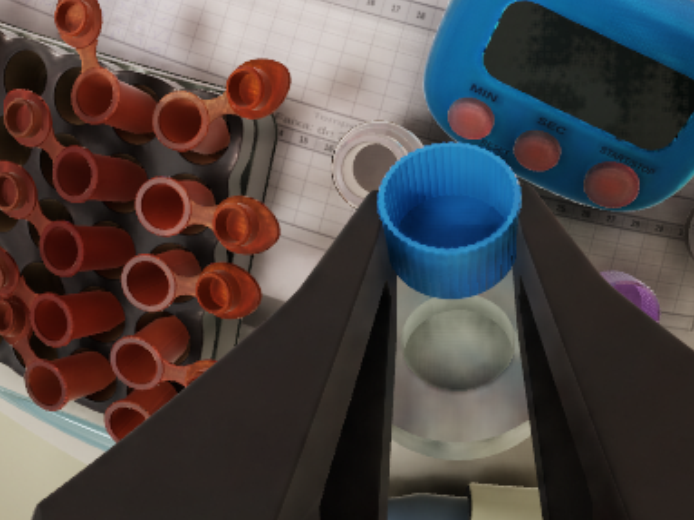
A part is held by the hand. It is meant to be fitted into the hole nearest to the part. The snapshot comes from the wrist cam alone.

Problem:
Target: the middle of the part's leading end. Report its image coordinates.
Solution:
(452, 246)

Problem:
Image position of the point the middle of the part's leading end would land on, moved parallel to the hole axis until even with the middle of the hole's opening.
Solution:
(457, 347)

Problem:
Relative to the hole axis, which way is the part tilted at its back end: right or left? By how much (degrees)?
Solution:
left, 0.9°

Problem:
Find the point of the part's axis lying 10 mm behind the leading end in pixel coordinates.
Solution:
(450, 211)

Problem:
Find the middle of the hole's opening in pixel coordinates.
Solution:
(457, 340)

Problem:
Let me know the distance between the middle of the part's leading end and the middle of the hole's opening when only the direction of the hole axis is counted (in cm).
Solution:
4.06 cm

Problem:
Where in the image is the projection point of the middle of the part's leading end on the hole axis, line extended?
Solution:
(453, 237)

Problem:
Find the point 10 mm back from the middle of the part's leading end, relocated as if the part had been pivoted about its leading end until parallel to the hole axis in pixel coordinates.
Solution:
(451, 210)

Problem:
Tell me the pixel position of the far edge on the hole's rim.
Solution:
(455, 292)

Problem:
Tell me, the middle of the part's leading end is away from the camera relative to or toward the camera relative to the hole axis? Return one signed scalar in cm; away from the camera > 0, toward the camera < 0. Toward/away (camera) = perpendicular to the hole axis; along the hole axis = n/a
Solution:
-0.17

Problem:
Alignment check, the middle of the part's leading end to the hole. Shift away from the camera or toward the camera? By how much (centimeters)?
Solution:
away, 0.17 cm
